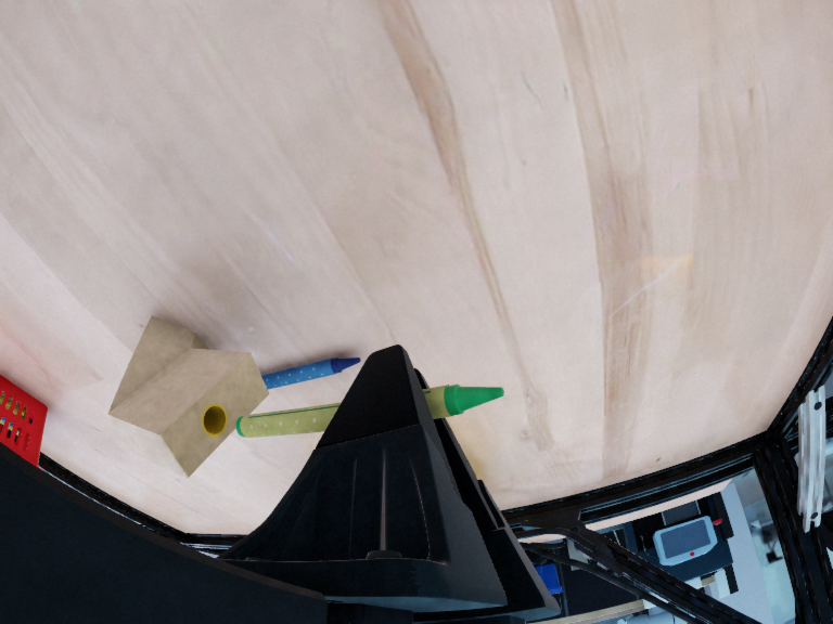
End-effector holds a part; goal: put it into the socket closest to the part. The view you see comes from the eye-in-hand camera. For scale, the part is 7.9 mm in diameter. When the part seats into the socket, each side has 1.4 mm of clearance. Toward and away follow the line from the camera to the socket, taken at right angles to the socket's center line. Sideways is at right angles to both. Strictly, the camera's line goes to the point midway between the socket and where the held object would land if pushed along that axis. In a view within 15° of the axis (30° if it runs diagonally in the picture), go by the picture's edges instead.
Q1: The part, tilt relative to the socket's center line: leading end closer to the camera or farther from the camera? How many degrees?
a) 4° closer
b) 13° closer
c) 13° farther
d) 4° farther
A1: d
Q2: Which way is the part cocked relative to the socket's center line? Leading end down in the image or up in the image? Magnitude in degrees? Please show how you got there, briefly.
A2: Leading end at (243, 426)
50 mm back along its center line: (358, 414)
If it were straight, that would be at (363, 450)
The difference has a component of 34.5 px up in the image
At about 3.51 px/mm, that's 34.5 / 3.51 = 9.8 mm
Its tail end leans asin(9.8 / 50) = 11° that way, so its leading end points down in the image
Answer: Down, 11°
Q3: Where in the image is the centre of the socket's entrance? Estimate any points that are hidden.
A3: (214, 420)
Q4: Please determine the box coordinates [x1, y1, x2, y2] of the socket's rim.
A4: [203, 405, 225, 434]
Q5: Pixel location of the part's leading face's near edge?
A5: (235, 424)
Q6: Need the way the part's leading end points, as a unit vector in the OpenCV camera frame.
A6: [-0.88, 0.23, 0.41]
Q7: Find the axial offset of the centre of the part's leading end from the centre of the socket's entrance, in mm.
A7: 16.5 mm
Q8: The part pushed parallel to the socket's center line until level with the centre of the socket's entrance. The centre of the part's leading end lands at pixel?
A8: (214, 419)
